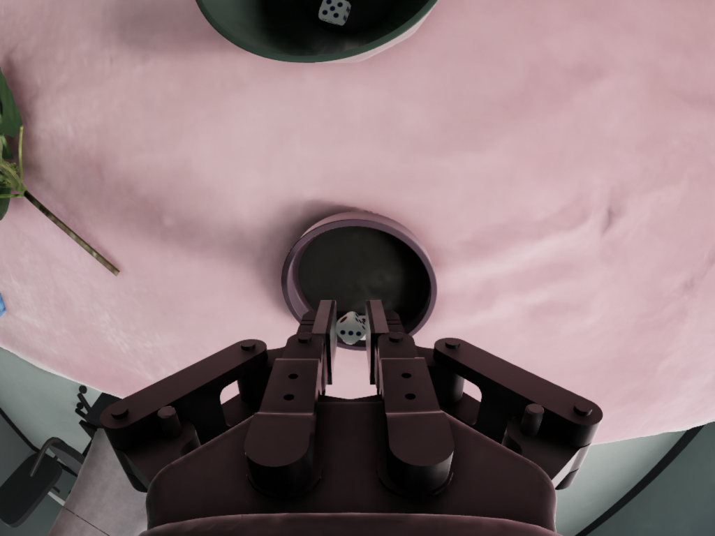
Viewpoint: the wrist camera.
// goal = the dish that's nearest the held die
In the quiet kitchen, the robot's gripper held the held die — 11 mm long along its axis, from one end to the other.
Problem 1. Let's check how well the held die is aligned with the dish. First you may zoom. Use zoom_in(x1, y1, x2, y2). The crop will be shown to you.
zoom_in(210, 160, 470, 420)
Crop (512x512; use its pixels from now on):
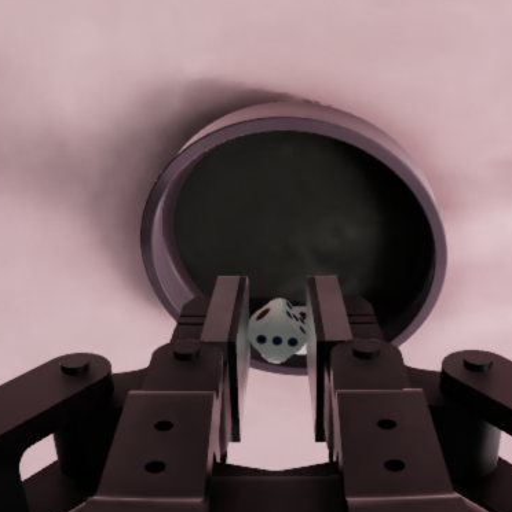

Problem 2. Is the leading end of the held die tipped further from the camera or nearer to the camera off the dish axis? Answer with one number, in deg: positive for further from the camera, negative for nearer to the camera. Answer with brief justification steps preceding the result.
Leading end at (278, 321)
10 mm back along its center line: (277, 339)
If it were straight, that would be at (272, 348)
The difference has a component of 8.7 px nearer to the camera
At about 3.27 px/mm, that's 8.7 / 3.27 = 2.7 mm
Its tail end leans asin(2.7 / 10) = 16° that way, so its leading end points further from the camera
Final answer: 16

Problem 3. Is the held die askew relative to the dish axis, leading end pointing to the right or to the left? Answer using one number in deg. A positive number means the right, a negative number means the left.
-4

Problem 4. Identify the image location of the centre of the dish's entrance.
(290, 262)

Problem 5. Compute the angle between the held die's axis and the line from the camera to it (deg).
25

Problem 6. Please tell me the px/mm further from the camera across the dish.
3.1

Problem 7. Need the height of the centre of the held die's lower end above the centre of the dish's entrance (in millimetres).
23.8

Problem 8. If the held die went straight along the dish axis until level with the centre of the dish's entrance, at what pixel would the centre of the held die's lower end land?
(289, 265)

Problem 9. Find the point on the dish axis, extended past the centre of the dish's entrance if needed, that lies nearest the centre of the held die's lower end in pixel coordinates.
(278, 318)
